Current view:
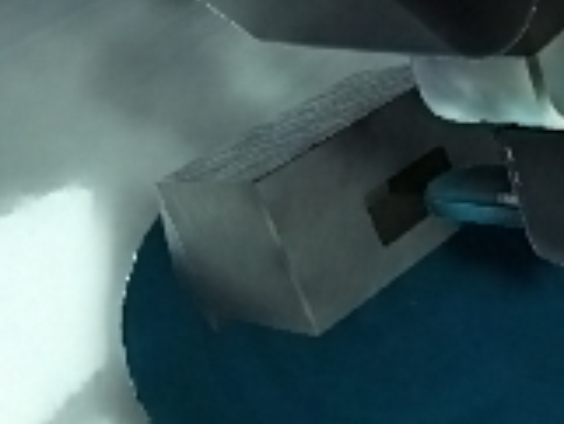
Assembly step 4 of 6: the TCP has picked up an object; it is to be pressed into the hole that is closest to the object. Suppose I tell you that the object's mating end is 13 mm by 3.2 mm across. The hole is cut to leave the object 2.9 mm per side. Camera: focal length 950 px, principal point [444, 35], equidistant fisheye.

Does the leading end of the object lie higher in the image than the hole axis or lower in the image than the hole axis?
Higher

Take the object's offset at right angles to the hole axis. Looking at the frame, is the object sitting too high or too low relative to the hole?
Too high

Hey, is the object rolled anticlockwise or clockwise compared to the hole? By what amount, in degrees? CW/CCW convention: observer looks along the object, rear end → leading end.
Clockwise, 0.5 degrees

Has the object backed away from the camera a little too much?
Yes

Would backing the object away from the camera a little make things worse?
Yes
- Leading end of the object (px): [435, 187]
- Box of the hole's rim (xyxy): [361, 142, 461, 249]
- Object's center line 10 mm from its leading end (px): [485, 192]
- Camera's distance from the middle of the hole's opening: 14.8 cm
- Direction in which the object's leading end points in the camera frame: [-0.74, 0.04, 0.67]
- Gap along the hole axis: 2.9 mm
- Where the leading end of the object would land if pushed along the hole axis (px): [422, 187]
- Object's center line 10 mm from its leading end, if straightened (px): [483, 186]
